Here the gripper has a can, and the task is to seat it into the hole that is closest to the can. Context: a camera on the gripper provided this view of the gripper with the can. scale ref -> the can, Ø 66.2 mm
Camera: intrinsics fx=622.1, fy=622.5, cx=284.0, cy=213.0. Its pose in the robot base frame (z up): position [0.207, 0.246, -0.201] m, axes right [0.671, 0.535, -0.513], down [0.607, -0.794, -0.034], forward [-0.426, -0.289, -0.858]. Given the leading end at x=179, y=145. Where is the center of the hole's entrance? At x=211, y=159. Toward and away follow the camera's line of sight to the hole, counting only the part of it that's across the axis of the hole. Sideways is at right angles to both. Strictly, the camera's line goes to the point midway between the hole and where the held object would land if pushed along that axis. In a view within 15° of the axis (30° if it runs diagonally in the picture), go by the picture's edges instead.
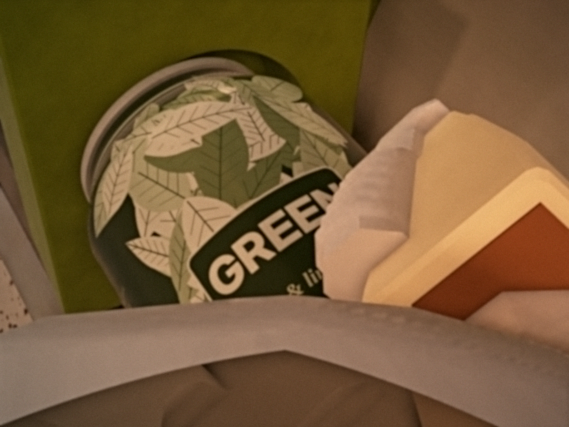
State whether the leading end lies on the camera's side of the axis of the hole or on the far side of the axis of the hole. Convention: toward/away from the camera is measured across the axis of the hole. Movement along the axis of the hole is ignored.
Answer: Camera's side
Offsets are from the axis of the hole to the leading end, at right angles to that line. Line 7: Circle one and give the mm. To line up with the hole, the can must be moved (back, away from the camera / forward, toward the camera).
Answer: Back, away from the camera, 20 mm
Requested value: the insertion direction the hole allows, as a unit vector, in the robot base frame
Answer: [-0.96, 0.00, -0.27]
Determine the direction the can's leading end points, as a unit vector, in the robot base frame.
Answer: [-0.99, 0.10, -0.09]
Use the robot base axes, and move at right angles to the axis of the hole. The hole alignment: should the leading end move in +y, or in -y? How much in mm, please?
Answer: -y, 5 mm
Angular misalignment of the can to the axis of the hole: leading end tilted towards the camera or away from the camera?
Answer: Towards
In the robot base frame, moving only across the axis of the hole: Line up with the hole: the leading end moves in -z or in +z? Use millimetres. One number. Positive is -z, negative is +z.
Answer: 20
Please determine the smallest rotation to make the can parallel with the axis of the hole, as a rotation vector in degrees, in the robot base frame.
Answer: [-2, -11, 5]
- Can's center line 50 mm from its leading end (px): x=287, y=283
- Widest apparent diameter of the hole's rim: 235 px
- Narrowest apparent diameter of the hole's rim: 178 px
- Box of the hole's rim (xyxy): [96, 49, 310, 251]
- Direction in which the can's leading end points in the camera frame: [-0.57, -0.68, 0.47]
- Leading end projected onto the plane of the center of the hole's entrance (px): x=164, y=126
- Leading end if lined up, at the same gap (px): x=227, y=178
